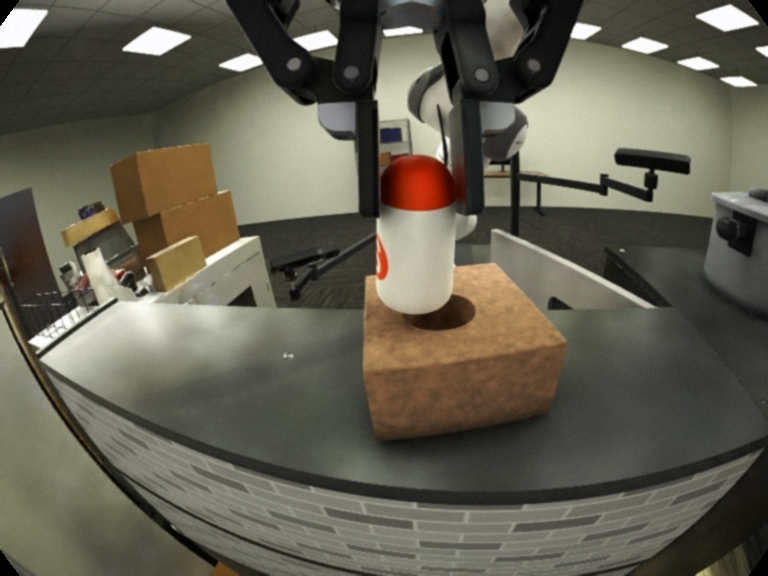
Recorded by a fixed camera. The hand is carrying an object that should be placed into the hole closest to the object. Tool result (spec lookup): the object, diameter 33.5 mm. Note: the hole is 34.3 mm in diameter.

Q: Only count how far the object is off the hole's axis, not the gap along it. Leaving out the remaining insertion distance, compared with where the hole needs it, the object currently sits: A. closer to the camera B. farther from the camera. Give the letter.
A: B
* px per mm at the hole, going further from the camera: 1.1
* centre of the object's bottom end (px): [414, 291]
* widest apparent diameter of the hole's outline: 75 px
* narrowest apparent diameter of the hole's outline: 37 px
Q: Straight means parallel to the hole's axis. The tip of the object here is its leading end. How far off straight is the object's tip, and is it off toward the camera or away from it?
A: 14°, away from the camera
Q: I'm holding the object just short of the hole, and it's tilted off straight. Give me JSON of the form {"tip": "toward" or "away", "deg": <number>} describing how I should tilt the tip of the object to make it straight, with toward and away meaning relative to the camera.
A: {"tip": "toward", "deg": 14}
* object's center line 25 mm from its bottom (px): [415, 243]
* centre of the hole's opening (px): [438, 309]
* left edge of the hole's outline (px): [400, 311]
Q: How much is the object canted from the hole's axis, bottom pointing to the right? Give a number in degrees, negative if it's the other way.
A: -5
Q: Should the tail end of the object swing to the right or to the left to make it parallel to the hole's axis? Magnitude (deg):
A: left, 5 degrees
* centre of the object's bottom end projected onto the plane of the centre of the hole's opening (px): [415, 309]
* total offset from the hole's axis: 11 mm
